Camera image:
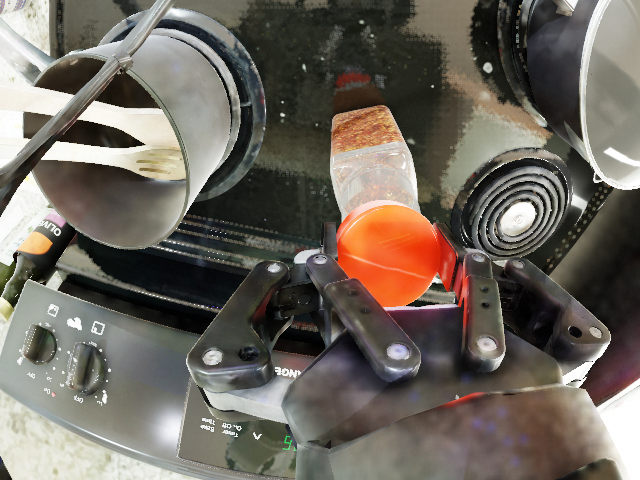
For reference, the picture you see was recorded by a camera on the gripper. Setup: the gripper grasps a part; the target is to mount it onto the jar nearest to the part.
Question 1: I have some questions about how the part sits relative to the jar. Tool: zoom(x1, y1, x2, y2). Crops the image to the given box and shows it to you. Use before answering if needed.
zoom(240, 120, 440, 320)
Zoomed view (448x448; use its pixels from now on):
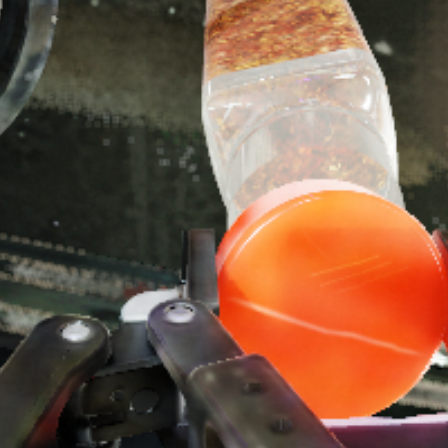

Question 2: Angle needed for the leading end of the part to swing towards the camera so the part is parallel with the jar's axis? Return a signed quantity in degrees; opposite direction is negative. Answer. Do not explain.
+26

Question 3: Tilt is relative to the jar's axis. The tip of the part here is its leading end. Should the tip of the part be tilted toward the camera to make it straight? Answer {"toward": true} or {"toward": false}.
{"toward": true}

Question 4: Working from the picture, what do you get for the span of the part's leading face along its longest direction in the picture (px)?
219

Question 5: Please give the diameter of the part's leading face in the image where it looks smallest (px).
206

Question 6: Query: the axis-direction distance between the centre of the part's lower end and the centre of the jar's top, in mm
26.0

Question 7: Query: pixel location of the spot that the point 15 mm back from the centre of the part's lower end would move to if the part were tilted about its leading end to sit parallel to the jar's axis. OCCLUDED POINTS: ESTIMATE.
(326, 331)

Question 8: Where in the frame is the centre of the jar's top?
(317, 223)

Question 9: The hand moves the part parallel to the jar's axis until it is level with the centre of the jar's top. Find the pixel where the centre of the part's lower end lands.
(310, 225)

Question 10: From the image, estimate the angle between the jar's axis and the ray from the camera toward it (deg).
38

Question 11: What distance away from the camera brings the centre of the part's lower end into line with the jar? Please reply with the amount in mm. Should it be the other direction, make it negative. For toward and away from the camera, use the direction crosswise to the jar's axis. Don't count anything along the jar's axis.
-0.2

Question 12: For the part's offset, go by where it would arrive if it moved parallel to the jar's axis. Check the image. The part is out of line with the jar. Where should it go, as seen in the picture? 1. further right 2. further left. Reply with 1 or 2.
1

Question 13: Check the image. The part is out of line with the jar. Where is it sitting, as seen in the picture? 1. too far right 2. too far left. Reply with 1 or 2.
2

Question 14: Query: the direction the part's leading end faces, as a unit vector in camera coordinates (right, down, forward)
[0.03, -0.25, 0.97]

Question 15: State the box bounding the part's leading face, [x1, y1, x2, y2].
[210, 179, 424, 390]

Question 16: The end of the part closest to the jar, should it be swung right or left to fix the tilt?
It should be swung right.

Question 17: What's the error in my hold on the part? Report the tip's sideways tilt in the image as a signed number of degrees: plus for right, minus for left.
-7°

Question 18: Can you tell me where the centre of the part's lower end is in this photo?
(320, 288)

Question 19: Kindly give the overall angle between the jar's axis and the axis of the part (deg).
27
